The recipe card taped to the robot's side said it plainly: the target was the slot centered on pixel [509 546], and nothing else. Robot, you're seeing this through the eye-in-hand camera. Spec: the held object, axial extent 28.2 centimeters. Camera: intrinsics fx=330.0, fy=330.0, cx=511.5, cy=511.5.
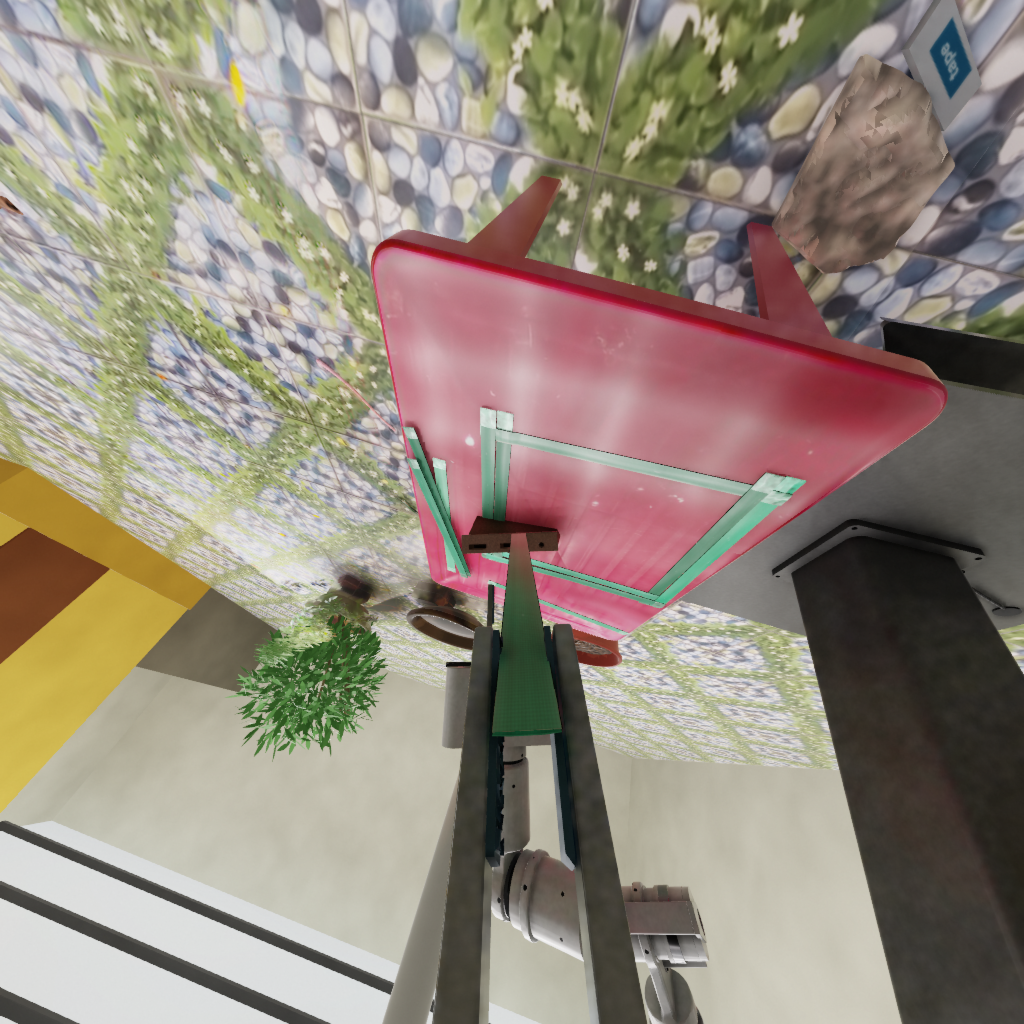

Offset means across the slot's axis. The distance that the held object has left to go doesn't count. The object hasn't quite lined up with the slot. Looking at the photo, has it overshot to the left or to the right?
It has overshot to the right.
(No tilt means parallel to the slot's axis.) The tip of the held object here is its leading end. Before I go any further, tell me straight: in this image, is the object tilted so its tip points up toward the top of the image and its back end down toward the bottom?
Yes
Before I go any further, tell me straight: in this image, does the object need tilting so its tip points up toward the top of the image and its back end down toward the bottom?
No
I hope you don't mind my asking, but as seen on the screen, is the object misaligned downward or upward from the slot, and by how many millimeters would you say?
Upward, 14 mm
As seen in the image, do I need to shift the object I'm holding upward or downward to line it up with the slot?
downward
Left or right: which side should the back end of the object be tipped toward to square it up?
Left
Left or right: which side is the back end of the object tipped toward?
Right
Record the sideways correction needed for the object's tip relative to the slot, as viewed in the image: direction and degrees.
Right, 5°
